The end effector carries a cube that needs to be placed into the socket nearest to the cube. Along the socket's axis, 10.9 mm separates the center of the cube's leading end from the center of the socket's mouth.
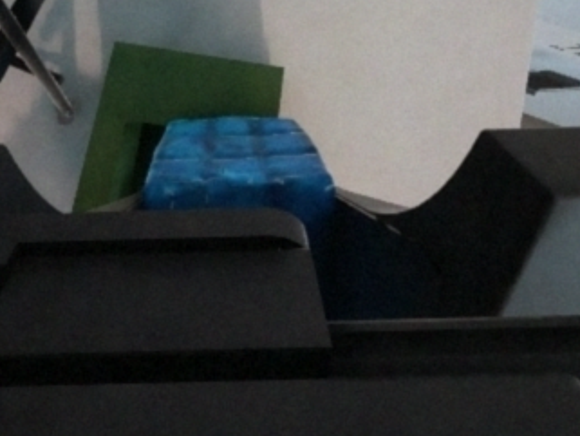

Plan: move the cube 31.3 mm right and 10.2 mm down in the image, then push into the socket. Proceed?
Not yet. That move goes the wrong way. Swing the cube's back end 5° left and 15° up in the image, pivoting on its leading end. Roll it 10° clockwise, as seen from its back end. Move the cube 31.3 mm left and 10.2 mm down in the image. Then push it straight in.
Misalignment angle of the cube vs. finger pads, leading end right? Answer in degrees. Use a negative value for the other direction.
0
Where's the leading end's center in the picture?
[234, 178]
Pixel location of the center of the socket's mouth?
[173, 195]
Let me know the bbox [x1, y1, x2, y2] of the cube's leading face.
[169, 114, 300, 243]
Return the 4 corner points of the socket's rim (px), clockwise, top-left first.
[126, 118], [249, 141], [229, 286], [94, 253]
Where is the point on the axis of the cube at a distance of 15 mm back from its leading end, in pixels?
[235, 195]
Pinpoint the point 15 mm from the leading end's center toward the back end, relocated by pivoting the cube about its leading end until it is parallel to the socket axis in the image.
[232, 185]
